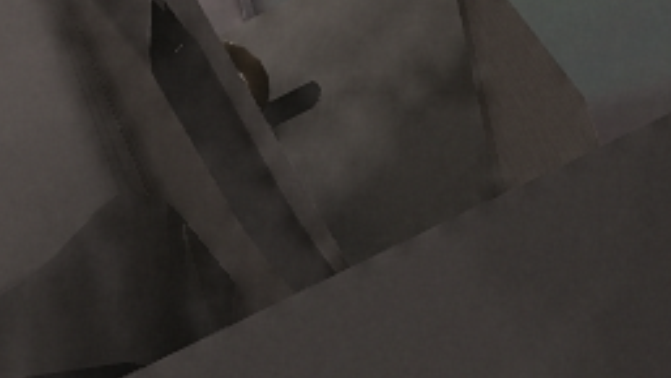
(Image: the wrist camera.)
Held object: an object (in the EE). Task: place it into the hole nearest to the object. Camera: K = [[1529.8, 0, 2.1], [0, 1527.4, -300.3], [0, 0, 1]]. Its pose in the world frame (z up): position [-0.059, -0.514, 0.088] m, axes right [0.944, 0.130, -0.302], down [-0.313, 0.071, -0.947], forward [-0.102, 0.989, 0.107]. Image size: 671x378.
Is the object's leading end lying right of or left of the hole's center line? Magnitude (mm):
left, 2.1 mm
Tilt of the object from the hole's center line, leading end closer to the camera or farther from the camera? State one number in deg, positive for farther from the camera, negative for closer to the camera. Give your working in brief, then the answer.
Leading end at (250, 127)
10 mm back along its center line: (180, 36)
If it were straight, that would be at (180, 47)
The difference has a component of 10.9 px farther from the camera
At about 6.01 px/mm, that's 10.9 / 6.01 = 1.8 mm
Its rear end leans asin(1.8 / 10) = 10° that way, so its leading end points closer to the camera
Final answer: -10
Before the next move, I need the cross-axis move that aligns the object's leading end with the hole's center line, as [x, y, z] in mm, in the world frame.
[1.9, 0.2, 0.8]
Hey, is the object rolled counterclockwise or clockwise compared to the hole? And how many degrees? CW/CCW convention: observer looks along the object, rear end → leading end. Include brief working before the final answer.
Across its leading end, its midline runs from (220, 148) to (280, 105)
Matched to the hole, that would run from (220, 143) to (280, 111)
So it's rolled about 17° counterclockwise
Final answer: counterclockwise, 17°
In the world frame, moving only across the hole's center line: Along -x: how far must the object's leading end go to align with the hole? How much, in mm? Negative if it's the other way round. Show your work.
Move right ≈ 2.1 mm, along [0.91, 0.10, 0.40]
Move farther from the camera ≈ 0.0 mm, along [-0.25, 0.91, 0.33]
x: 2.1 × 0.91 + 0.0 × -0.25 = 1.9 mm
Final answer: -1.9
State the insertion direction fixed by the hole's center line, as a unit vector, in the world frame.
[0.33, 0.40, -0.86]
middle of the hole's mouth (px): (271, 113)
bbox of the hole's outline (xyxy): [223, 81, 321, 147]
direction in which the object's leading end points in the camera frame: [0.61, 0.79, 0.08]
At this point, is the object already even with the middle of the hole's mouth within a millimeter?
yes
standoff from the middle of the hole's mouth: 0.4 mm
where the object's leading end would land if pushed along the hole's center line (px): (253, 130)
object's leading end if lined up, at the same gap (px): (268, 110)
